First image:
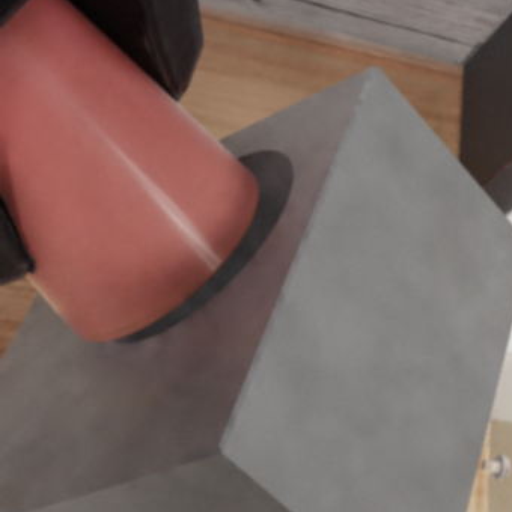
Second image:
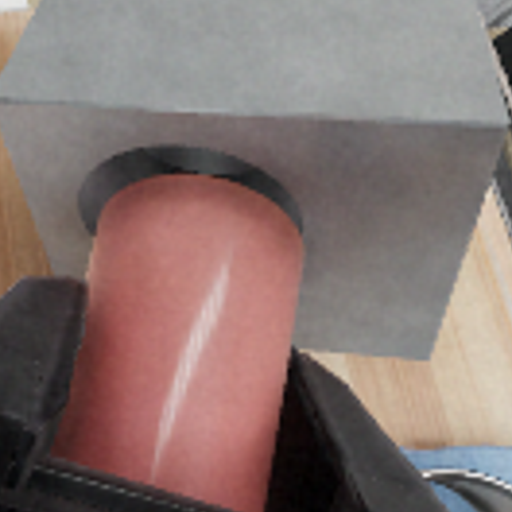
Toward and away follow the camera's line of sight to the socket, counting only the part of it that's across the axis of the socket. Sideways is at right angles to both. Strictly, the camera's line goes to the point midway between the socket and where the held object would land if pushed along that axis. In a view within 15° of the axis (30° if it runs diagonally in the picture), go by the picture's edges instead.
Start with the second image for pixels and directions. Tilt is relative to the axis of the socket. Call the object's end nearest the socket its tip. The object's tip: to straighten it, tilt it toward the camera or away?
Toward, by 4°.
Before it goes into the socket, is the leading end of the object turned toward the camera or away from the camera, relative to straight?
away
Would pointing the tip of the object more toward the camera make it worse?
No
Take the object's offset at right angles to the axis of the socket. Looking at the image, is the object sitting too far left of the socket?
No
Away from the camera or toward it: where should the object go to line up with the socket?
Toward it
